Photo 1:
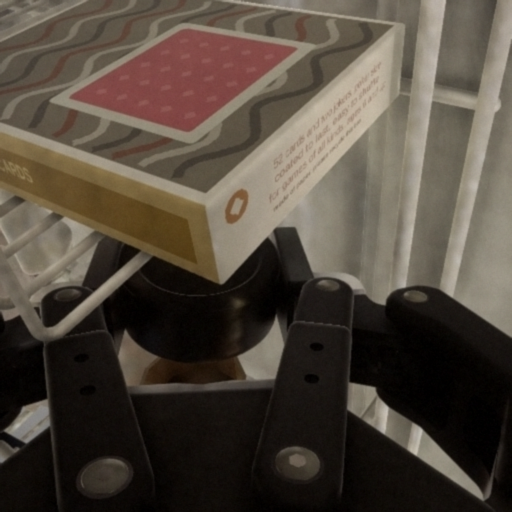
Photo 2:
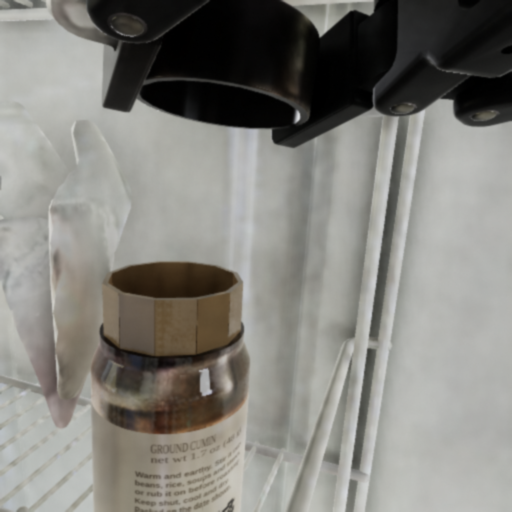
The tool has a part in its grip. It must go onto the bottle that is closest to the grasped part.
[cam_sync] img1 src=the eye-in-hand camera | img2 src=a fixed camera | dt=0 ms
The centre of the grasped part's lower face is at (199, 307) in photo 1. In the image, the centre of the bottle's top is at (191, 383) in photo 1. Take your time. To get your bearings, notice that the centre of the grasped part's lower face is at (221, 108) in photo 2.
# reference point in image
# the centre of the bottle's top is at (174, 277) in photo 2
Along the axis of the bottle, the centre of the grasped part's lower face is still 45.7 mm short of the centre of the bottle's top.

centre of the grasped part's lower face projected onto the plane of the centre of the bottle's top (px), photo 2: (214, 281)
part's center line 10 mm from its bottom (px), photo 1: (199, 280)

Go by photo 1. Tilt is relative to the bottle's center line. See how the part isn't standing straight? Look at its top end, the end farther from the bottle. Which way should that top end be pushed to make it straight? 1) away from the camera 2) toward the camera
2

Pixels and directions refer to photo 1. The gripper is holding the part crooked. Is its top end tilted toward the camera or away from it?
away
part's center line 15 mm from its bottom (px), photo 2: (228, 46)
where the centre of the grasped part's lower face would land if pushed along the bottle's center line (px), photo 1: (218, 397)
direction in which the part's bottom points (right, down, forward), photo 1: [-0.04, 0.81, 0.58]
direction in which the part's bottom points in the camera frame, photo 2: [-0.13, 0.99, 0.09]

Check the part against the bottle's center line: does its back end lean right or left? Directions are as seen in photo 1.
right

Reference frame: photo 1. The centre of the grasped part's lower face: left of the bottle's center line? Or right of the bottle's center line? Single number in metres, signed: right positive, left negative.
0.0080

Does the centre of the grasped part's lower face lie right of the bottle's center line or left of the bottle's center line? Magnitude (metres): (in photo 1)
right, 0.0080 m

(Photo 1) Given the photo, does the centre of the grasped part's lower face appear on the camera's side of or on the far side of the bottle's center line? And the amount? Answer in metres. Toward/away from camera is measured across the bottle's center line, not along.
camera's side, 0.0085 m
